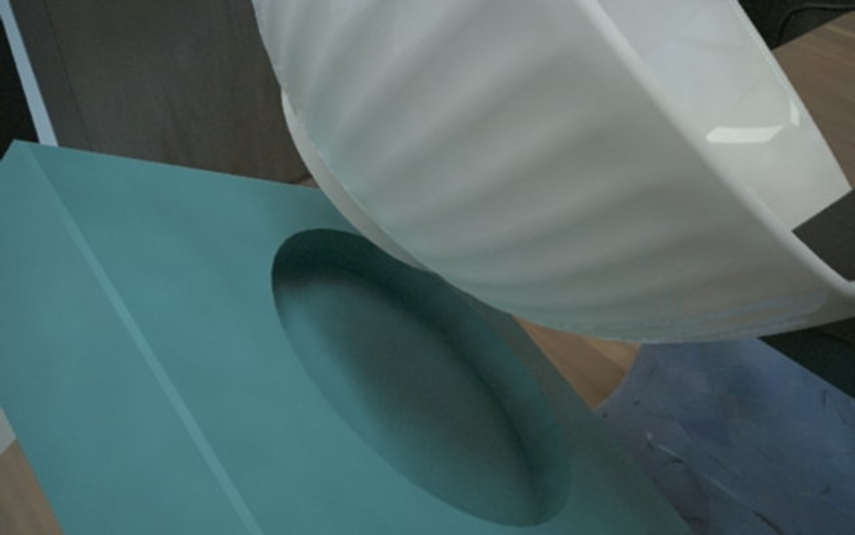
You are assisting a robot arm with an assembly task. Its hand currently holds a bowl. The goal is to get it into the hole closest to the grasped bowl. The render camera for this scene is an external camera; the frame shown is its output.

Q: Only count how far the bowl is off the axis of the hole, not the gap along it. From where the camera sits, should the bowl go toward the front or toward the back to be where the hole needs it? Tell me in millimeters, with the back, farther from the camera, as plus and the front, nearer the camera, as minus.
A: -9 mm
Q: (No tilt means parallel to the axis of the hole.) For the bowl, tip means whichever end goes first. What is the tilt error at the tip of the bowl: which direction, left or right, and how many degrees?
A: Left, 11°
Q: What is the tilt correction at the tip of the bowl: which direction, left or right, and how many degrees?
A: Right, 11°
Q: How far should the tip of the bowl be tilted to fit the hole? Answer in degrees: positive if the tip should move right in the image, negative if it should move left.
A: +11°
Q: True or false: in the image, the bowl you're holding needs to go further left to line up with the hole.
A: False
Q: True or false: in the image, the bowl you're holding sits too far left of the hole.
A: True
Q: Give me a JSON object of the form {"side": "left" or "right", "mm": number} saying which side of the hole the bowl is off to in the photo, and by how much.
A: {"side": "left", "mm": 35}
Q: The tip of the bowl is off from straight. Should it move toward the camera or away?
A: toward
